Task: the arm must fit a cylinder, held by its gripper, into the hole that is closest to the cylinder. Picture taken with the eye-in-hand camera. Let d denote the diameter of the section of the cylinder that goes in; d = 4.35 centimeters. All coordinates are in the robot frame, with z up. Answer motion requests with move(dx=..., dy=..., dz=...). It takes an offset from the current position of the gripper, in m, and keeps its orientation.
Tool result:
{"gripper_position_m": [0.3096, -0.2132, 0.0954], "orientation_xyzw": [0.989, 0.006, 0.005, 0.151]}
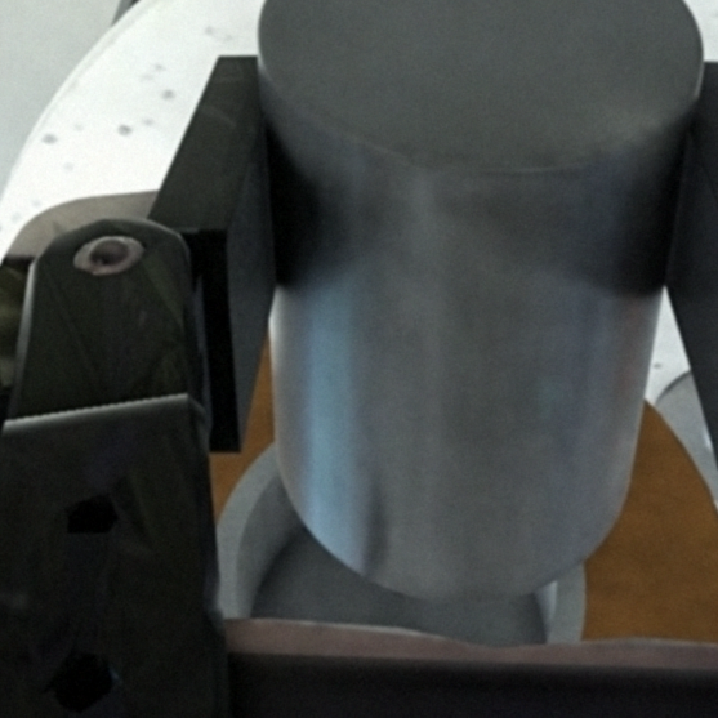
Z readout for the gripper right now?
0.0954 m
